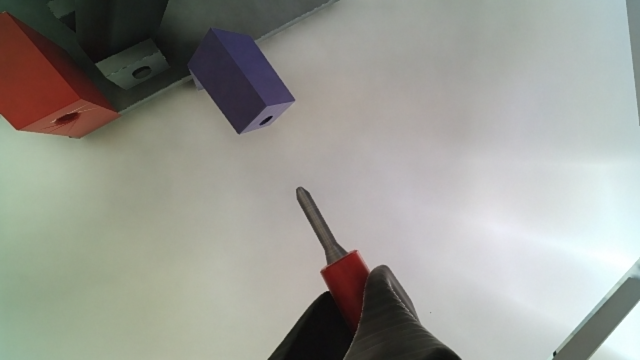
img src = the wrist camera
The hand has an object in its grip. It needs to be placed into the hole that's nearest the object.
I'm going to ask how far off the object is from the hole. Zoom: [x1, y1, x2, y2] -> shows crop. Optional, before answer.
[170, 70, 380, 280]
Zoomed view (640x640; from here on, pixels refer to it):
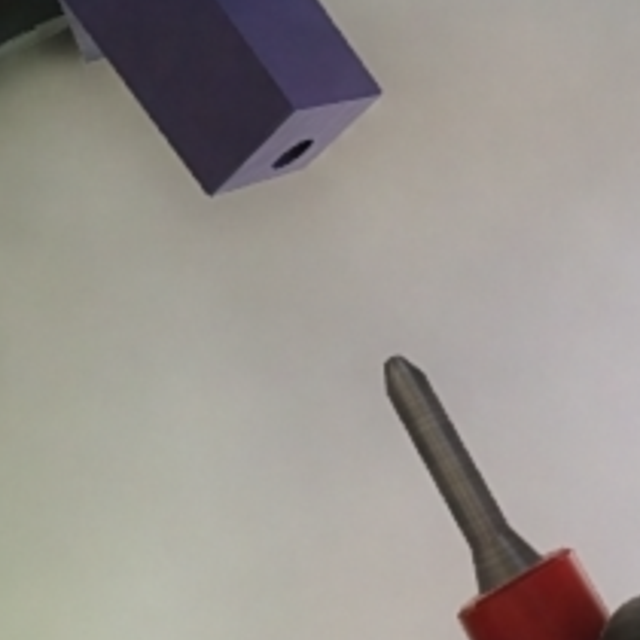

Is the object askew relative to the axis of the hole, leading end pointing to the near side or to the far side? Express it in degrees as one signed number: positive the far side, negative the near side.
17

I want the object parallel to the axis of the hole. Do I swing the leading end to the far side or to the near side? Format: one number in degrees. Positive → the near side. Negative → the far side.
17

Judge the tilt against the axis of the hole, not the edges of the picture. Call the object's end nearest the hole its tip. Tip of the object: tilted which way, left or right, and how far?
7° to the right
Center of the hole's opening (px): x=292, y=154
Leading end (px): x=391, y=358
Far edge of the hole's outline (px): x=295, y=159
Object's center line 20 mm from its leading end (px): x=462, y=486
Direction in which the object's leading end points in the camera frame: [-0.49, -0.84, 0.23]
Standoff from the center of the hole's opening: 32 mm
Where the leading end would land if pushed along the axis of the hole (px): x=254, y=170
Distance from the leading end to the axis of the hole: 8 mm
